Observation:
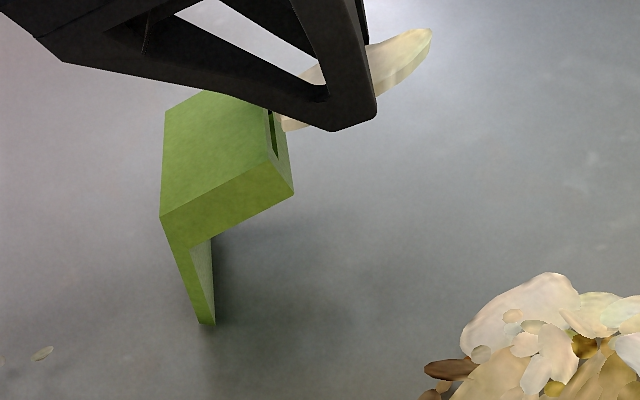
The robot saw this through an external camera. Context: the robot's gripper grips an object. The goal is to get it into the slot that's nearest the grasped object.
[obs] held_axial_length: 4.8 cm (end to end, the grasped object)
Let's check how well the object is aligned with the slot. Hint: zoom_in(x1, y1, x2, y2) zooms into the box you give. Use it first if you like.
zoom_in(240, 0, 500, 260)
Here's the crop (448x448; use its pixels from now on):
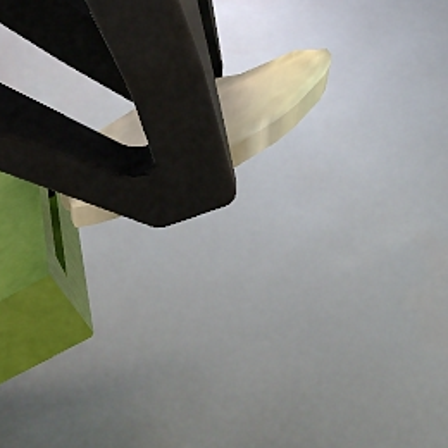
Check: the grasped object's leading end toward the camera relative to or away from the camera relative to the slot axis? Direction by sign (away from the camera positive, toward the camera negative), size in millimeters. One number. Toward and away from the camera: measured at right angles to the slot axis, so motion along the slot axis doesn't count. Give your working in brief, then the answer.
Leading end at (59, 190), slot at (55, 222)
Gap along the axis ≈ 2.0 mm
Pushed straight in, it lands at (48, 196)
Its miss has a component of 6.0 px away from the camera
Scale that way ≈ 1.43 px/mm
Offset = 6.0 / 1.43 = 4.2 mm
=> 4.2
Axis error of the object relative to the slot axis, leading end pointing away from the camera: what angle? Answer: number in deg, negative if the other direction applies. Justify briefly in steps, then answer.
If it were straight, the object would be seen about 77° from end-on
It's seen about 67° from end-on
Its tail end leans 77 - 67 = 10° toward the camera, so its leading end points away from the camera
=> 10
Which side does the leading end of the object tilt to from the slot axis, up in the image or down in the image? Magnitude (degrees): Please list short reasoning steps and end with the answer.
Leading end at (59, 190)
30 mm back along its center line: (225, 117)
If it were straight, that would be at (224, 101)
The difference has a component of 15.1 px down in the image
At about 6.52 px/mm, that's 15.1 / 6.52 = 2.3 mm
Its tail end leans asin(2.3 / 30) = 4° that way, so its leading end points up in the image
=> Up, 4°
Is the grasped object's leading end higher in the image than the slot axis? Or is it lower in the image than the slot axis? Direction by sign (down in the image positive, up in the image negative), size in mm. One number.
-4.2
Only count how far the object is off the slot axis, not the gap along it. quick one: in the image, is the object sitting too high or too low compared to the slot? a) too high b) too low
a
